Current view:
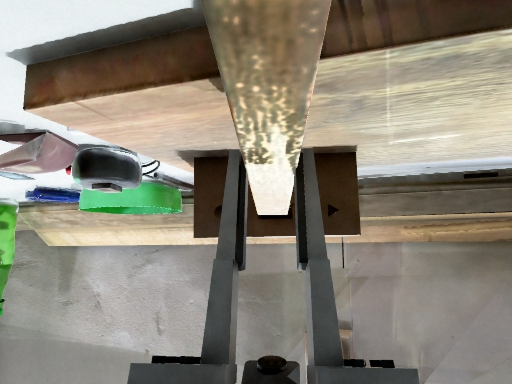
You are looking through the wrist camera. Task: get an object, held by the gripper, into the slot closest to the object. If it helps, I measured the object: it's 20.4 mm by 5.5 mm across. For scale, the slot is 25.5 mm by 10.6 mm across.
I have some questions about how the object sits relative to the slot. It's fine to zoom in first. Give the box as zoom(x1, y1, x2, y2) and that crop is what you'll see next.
zoom(230, 140, 330, 240)
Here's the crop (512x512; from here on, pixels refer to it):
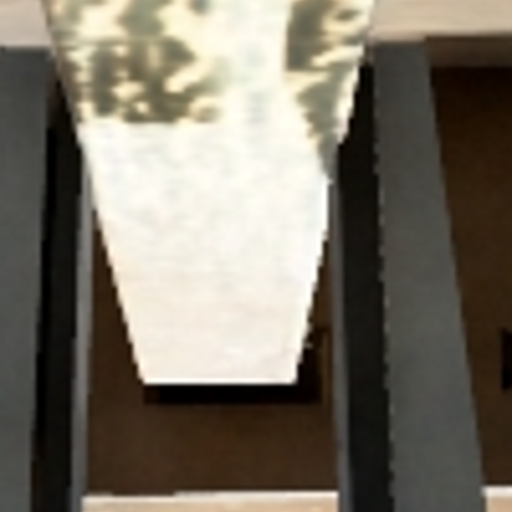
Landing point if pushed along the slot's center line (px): (218, 366)
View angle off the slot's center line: 5°
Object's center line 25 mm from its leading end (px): (216, 326)
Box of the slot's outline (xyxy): [142, 324, 330, 406]
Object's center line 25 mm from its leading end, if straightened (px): (212, 346)
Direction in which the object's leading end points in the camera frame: [0.05, 0.24, 0.97]
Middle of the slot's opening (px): (235, 365)
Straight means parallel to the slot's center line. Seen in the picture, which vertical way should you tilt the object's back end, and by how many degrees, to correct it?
Down, 6°
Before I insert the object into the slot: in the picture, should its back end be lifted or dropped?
Dropped
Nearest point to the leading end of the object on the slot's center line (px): (234, 362)
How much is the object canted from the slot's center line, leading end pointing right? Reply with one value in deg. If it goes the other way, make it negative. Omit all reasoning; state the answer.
-1
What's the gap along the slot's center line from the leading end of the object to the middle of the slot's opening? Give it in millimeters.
Unclear when looking along the axis: probably 0 to 26 mm. A side view would settle it.
